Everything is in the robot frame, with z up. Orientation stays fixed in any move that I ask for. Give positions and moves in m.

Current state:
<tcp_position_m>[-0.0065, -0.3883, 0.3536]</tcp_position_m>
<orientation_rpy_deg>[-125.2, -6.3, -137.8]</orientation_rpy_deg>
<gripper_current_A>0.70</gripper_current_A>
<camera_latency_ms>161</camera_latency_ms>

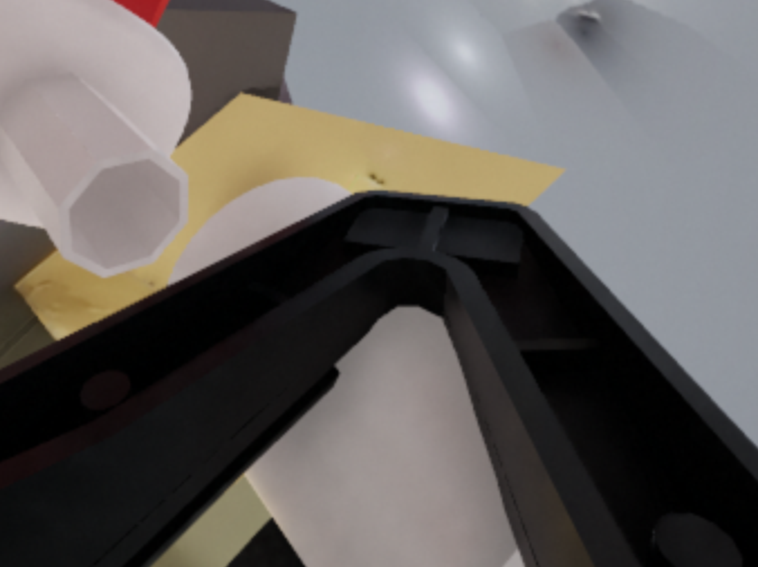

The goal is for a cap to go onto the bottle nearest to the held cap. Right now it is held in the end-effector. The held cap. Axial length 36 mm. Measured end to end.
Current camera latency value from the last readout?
161 ms
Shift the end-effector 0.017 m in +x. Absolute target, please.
[0.0105, -0.3883, 0.3536]
